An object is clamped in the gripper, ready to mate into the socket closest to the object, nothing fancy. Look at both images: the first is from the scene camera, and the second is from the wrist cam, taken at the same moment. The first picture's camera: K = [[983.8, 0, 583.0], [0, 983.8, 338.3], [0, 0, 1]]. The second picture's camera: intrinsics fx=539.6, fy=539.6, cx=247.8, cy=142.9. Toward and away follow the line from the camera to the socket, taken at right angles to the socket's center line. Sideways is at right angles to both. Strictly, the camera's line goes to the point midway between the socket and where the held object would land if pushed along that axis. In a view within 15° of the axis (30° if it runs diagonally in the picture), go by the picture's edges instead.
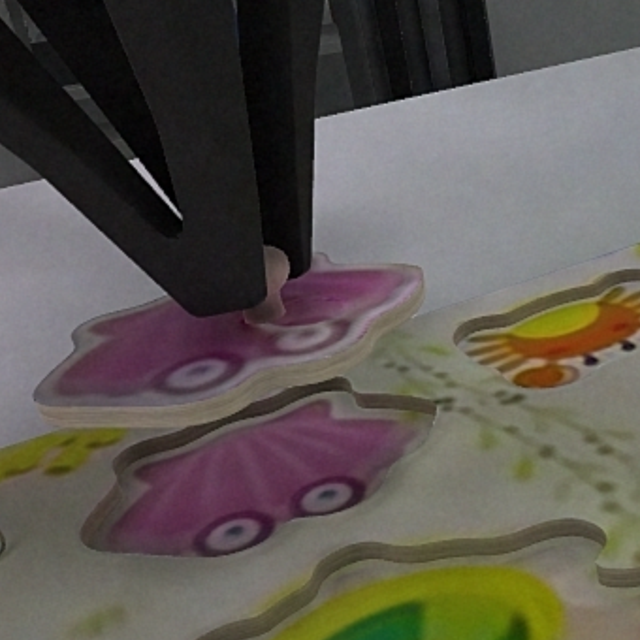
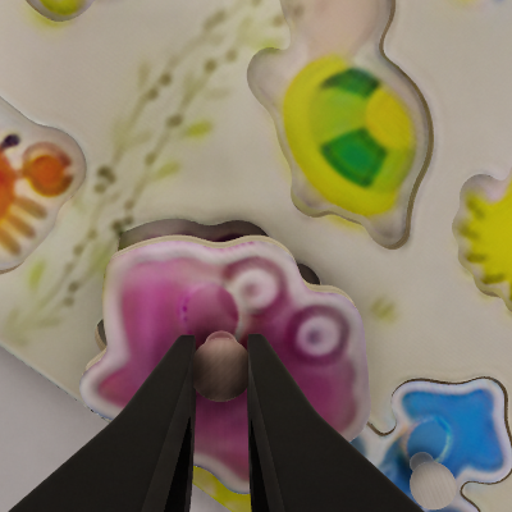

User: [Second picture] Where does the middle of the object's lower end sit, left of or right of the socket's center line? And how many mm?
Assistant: 3 mm right
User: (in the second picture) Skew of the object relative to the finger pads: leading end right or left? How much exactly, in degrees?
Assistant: 1° left
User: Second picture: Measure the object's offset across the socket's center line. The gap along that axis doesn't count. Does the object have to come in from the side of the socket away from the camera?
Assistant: No
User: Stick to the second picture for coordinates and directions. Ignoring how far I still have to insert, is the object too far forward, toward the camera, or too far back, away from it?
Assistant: It's too far forward.
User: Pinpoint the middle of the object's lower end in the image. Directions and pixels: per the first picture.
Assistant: [245, 340]
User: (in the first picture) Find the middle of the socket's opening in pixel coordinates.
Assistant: [268, 460]
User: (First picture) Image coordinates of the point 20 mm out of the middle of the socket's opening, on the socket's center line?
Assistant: [240, 367]
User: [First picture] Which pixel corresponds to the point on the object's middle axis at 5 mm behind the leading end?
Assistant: [237, 314]
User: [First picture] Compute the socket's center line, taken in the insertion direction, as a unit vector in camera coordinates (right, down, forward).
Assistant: [0.11, 0.90, 0.43]
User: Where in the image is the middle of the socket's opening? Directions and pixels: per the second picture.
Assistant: [217, 317]
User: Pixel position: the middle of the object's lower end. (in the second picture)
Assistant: [230, 352]
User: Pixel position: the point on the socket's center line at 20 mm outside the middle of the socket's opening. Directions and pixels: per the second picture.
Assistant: [217, 358]
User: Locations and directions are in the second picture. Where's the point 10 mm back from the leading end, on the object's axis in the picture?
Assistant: [231, 380]
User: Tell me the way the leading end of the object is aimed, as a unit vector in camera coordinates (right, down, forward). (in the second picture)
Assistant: [-0.06, -0.16, 0.99]
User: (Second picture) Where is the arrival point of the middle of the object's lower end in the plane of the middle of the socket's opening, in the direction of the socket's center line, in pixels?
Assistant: [228, 297]
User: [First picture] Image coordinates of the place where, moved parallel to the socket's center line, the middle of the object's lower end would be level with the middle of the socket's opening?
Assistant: [284, 471]
